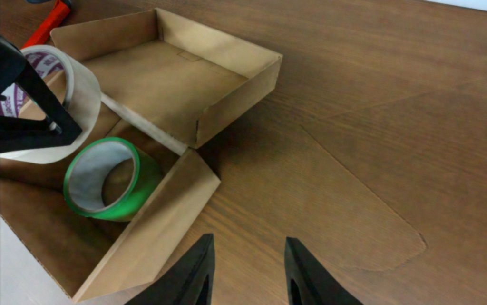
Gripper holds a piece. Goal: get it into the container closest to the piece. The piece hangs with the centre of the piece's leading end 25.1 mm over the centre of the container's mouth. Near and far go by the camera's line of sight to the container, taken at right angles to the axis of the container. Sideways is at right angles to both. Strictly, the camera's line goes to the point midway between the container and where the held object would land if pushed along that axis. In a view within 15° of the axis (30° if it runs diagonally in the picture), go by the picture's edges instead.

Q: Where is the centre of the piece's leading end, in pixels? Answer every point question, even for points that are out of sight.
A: (54, 111)
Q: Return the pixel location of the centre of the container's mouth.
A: (67, 158)
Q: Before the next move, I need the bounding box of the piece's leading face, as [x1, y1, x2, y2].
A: [11, 63, 101, 163]
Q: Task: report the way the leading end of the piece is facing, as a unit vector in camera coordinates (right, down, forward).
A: [0.20, 0.22, 0.96]
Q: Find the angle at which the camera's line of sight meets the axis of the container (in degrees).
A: 51 degrees
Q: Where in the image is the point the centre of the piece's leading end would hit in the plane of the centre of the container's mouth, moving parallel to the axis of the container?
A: (79, 125)
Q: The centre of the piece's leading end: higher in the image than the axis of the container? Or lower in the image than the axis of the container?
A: higher
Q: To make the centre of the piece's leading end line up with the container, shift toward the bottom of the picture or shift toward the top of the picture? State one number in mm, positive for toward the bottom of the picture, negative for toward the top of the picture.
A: 30.1
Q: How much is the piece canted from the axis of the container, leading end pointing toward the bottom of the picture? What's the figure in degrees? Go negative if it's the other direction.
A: -10
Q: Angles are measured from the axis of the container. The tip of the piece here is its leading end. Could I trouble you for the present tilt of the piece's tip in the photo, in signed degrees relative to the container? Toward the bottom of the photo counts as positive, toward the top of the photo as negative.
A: -10°
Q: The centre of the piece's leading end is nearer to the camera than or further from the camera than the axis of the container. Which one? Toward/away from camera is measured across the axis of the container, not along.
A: further
